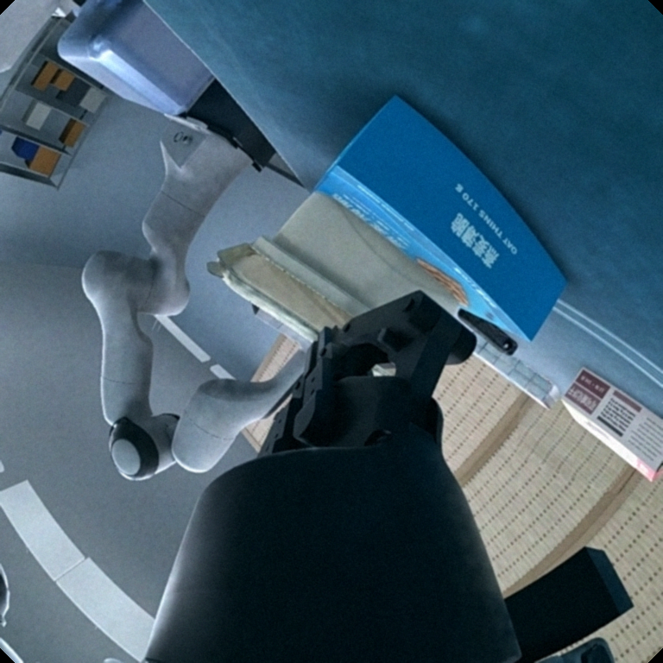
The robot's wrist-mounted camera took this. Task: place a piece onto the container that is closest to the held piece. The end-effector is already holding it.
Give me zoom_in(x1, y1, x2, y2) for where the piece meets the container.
zoom_in(140, 140, 550, 550)
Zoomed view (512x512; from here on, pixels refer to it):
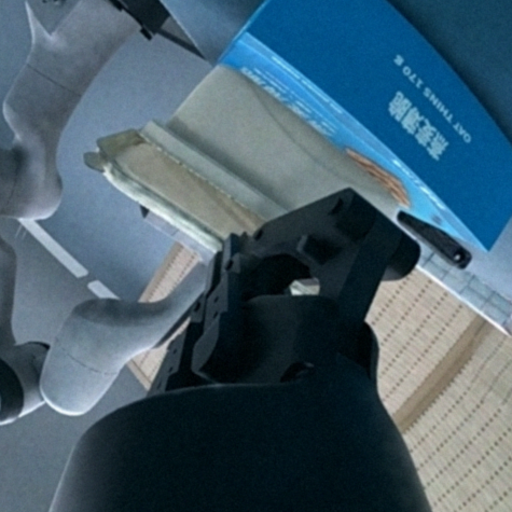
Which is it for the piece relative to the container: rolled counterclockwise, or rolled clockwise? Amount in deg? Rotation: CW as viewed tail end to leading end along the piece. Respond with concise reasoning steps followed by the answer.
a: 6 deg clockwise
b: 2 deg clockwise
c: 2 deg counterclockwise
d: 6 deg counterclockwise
Across its leading end, its midline runs from [118, 130] to [348, 286]
Matched to the container, that would run from [114, 132] to [343, 280]
So it's rolled about 6° counterclockwise
So: d
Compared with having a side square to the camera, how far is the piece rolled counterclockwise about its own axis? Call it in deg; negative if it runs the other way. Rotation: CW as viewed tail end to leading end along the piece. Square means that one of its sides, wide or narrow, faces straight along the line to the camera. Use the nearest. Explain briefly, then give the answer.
Across its leading end, its midline runs from [118, 130] to [348, 286]
Square to the camera, that would run from [127, 130] to [353, 296]
So it's rolled about 11° clockwise
So: -11
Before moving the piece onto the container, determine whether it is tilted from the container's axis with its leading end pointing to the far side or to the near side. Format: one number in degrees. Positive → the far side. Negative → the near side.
-6
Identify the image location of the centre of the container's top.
[254, 203]
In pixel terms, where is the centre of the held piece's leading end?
[241, 212]
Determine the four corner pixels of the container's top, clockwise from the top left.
[131, 132], [146, 124], [317, 241], [386, 304]
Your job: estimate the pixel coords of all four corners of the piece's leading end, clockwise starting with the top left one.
[80, 141], [140, 124], [326, 252], [379, 337]
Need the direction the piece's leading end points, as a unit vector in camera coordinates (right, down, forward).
[0.58, -0.77, -0.26]
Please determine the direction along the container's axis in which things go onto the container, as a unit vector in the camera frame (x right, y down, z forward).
[0.58, -0.80, -0.16]
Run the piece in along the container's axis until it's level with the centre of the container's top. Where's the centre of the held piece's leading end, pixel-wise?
[248, 201]
